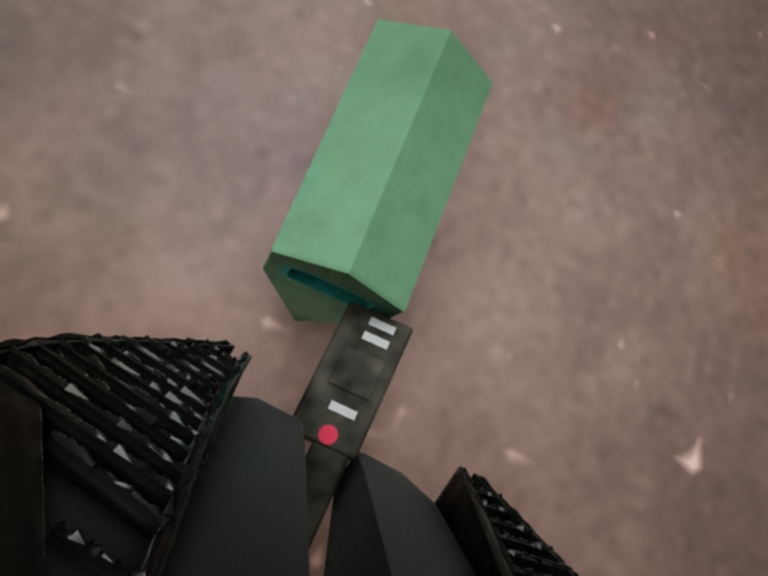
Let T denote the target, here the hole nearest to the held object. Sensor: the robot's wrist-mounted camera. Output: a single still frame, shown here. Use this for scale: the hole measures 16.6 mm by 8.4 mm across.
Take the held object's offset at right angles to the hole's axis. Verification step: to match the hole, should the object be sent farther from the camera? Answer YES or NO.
NO

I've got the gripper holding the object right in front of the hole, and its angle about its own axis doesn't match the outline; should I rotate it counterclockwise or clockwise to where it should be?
Rotate it 14.3° clockwise.

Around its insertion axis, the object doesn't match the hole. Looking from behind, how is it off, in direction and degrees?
Counter-clockwise by 14.3°

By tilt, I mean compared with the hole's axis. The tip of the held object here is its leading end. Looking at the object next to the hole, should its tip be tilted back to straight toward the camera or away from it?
Its tip should be tilted back toward the camera.

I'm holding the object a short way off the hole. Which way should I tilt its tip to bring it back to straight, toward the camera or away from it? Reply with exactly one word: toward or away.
toward

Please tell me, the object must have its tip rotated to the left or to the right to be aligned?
To the left.

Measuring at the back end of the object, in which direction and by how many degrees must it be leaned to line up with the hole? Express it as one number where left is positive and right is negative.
-3.9°

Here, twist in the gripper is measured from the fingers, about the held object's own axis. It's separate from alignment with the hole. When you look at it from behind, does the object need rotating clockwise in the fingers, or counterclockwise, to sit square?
clockwise

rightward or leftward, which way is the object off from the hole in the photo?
rightward

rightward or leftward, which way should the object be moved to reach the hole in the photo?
leftward

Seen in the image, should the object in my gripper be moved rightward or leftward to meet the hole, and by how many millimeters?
Leftward, 10.7 mm
